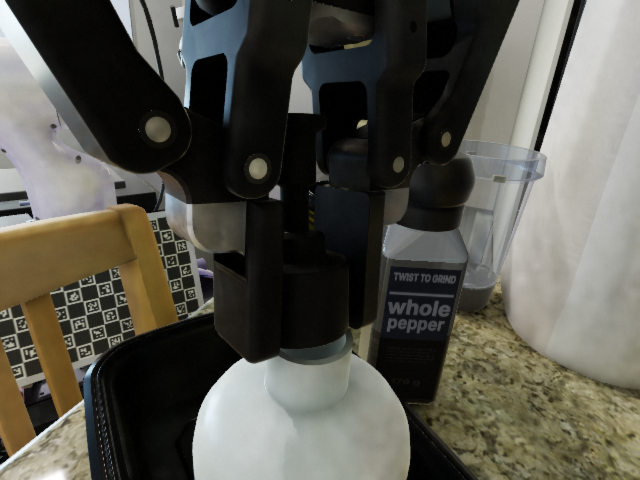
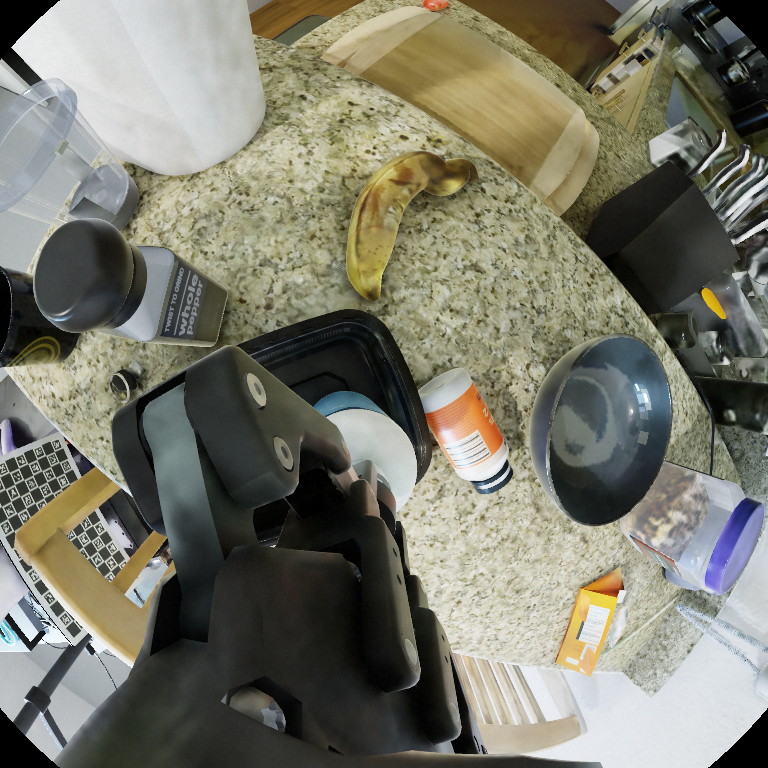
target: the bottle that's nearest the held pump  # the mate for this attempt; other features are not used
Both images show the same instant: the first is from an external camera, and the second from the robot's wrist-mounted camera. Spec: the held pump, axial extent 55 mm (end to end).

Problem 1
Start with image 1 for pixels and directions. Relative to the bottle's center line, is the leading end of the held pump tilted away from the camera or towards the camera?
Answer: Towards

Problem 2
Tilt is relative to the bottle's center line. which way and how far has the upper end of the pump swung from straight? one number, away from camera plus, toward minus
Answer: +11°

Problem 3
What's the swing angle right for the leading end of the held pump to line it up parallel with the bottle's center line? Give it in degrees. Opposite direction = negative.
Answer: -4
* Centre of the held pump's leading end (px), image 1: [297, 326]
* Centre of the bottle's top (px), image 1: [309, 335]
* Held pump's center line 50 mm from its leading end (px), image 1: [294, 137]
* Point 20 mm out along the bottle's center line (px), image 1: [314, 271]
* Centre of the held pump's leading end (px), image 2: [364, 505]
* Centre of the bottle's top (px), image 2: [364, 495]
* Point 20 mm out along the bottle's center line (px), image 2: [370, 515]
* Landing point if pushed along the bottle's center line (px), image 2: [364, 502]
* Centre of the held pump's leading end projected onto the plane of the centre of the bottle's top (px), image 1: [297, 335]
